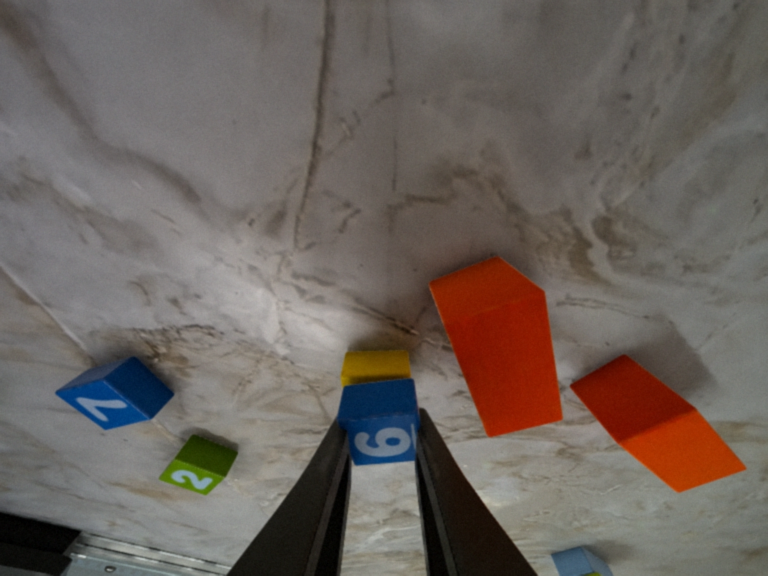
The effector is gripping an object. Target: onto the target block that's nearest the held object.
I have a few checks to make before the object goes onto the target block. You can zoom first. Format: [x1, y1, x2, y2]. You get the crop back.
[300, 340, 470, 510]
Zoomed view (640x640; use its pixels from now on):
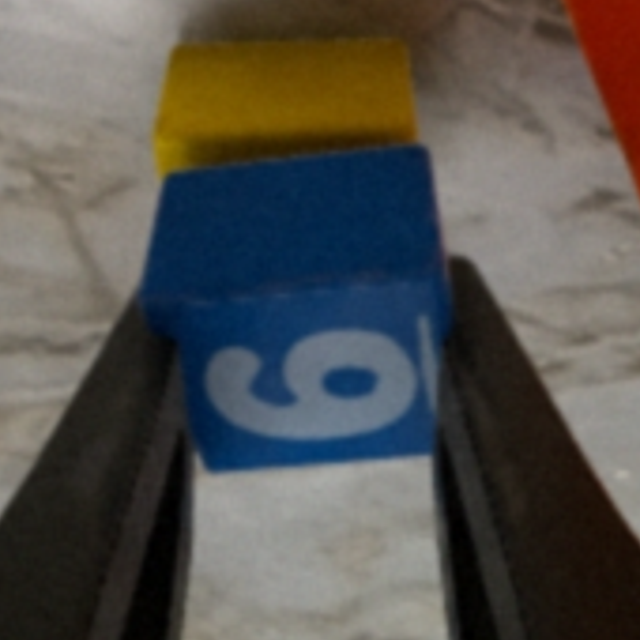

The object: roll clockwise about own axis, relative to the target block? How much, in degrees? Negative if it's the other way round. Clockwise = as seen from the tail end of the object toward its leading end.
-8

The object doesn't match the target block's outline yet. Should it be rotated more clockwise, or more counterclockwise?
It should be rotated more clockwise.

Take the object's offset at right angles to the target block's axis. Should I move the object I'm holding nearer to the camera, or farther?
I should move it farther.

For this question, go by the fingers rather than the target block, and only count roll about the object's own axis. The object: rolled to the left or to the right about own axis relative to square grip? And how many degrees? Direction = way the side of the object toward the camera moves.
9° left
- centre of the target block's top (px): [289, 225]
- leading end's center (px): [316, 243]
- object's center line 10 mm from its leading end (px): [314, 332]
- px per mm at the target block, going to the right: 8.8
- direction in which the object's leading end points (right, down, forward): [0.02, -0.43, 0.90]
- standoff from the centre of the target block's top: 3.4 mm
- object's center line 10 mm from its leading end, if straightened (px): [315, 334]
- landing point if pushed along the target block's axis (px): [316, 216]
